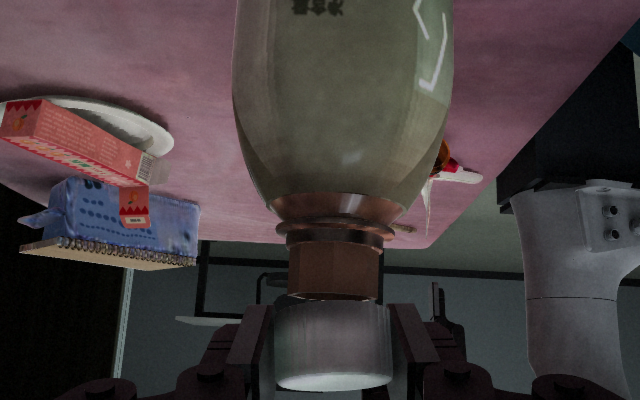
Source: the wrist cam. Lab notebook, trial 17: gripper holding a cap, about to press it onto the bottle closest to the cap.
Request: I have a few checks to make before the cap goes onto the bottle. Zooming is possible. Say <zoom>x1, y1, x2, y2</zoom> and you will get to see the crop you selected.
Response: <zoom>250, 190, 460, 400</zoom>
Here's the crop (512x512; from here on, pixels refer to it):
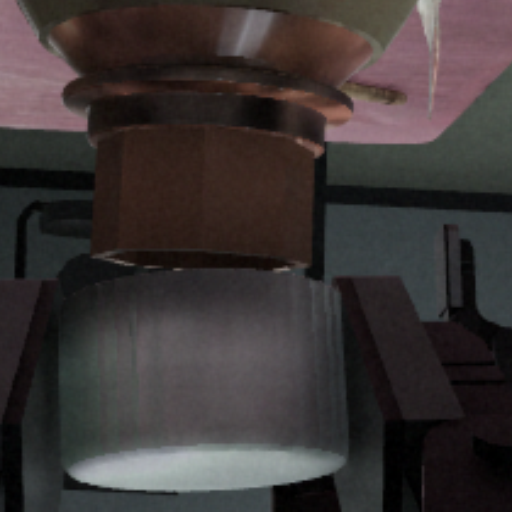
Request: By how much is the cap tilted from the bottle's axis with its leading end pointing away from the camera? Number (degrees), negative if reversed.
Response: 10
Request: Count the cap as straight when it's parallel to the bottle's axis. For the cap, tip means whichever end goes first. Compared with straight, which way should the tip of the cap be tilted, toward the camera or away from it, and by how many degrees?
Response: Toward the camera, 10°
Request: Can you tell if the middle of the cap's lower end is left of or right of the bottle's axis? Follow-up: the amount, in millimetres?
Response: 0 mm
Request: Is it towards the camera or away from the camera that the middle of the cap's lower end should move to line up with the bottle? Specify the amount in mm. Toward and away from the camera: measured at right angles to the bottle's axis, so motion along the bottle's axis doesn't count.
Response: Unclear from this view: probably between 0 mm and 12 mm away. A closer look or another angle would help.
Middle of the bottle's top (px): (201, 261)
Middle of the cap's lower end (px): (200, 306)
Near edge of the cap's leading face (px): (199, 267)
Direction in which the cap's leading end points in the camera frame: [-0.03, -0.91, 0.42]
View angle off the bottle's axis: 84°
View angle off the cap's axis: 76°
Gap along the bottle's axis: 5 mm
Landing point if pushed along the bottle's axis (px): (202, 254)
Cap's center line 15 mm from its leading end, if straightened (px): (193, 459)
